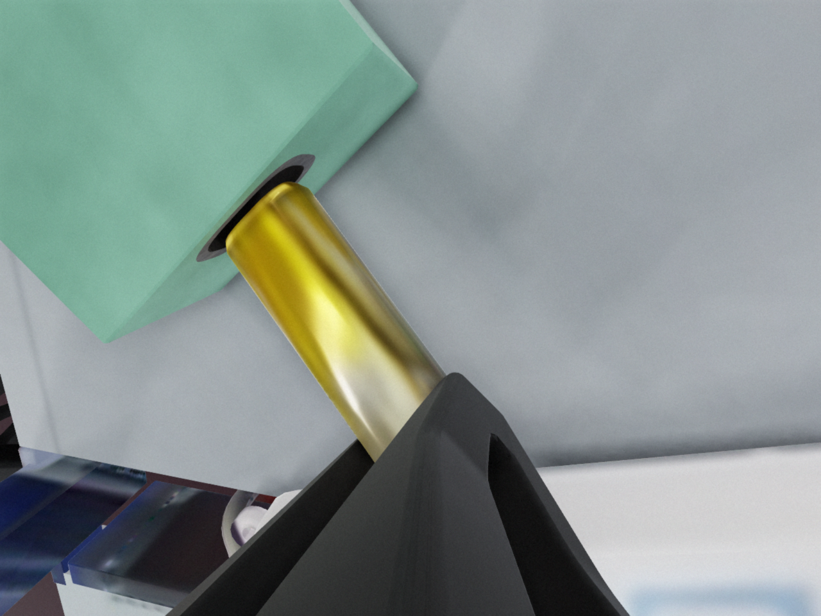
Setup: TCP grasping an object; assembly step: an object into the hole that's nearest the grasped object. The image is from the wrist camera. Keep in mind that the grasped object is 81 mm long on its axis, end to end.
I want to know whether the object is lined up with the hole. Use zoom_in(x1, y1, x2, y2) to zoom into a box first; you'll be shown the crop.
zoom_in(110, 70, 470, 430)
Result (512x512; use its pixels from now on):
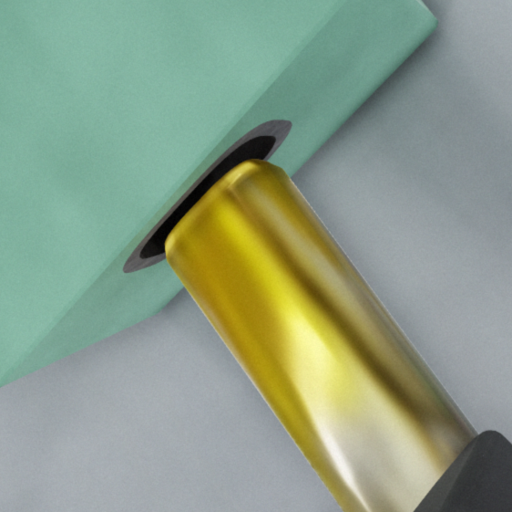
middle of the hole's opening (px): (208, 198)
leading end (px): (215, 203)
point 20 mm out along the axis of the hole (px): (305, 306)
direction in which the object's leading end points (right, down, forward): [-0.59, -0.80, 0.10]
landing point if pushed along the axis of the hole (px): (210, 197)
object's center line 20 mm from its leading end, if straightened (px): (312, 310)
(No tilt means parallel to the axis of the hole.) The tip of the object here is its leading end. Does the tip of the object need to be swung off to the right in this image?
No.
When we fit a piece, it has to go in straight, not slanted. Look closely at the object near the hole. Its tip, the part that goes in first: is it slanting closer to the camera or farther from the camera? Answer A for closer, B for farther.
B
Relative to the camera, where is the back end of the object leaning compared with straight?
Toward the camera
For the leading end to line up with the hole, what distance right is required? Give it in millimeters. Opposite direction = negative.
-0.3
